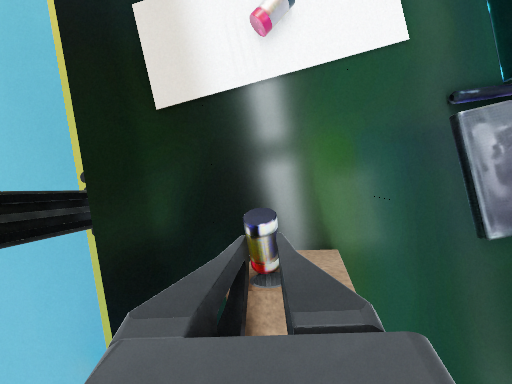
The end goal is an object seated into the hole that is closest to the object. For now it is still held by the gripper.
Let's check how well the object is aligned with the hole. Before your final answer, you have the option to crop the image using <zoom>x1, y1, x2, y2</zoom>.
<zoom>220, 190, 340, 310</zoom>
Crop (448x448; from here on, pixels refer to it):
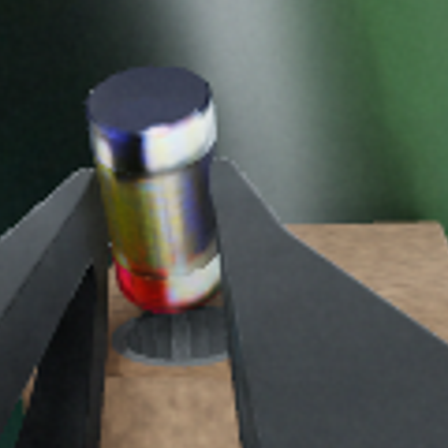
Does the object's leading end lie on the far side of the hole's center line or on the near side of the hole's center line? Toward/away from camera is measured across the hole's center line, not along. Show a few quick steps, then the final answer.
Leading end at [173, 271], hole at [186, 333]
Gap along the axis ≈ 7.9 mm
Pushed straight in, it lands at [177, 320]
Its miss has a component of 14.2 px to the far side
Scale that way ≈ 2.43 px/mm
Offset = 14.2 / 2.43 = 5.8 mm
Answer: far side
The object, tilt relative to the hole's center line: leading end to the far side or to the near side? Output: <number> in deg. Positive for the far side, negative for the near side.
+25
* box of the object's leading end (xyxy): [116, 233, 231, 315]
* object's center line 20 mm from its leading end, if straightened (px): [162, 150]
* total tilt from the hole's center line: 25°
